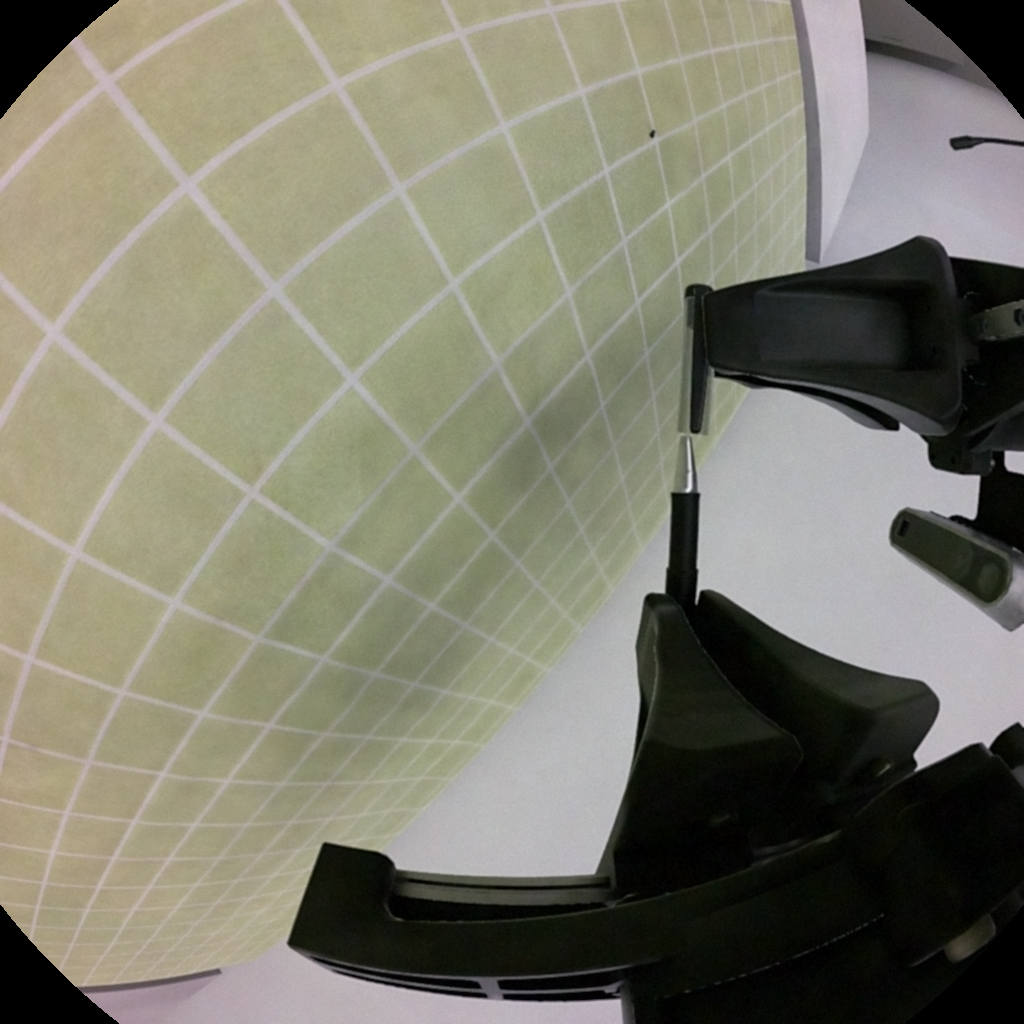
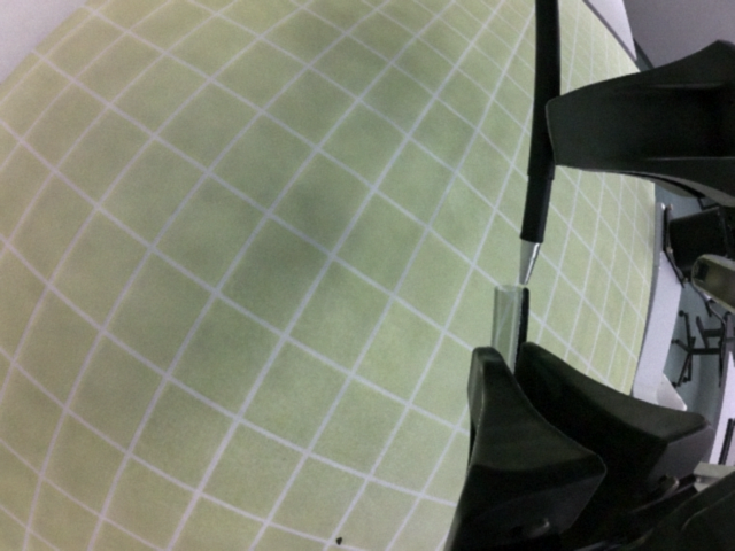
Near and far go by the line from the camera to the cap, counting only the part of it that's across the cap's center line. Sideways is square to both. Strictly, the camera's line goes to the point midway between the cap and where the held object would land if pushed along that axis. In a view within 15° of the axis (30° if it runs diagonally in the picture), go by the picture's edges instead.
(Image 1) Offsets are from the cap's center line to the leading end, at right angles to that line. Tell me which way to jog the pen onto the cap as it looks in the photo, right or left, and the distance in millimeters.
Right, 1.9 millimeters

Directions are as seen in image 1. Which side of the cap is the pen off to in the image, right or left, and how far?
Left, 1.9 mm

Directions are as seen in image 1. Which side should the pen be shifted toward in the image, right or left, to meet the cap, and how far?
Right, 1.9 mm

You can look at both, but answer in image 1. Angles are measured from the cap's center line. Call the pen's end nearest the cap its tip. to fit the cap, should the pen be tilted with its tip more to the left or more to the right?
right

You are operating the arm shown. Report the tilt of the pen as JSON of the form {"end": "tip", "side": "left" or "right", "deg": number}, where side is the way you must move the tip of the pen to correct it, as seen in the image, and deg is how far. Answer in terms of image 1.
{"end": "tip", "side": "right", "deg": 6}

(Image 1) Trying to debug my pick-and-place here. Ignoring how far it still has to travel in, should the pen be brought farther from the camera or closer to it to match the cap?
Farther

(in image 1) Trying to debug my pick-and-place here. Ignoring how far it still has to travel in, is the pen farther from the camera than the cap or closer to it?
Closer

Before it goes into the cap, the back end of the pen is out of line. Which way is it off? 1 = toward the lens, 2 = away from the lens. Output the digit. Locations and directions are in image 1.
1

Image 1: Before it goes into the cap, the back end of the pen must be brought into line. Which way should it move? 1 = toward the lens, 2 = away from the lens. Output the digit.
2
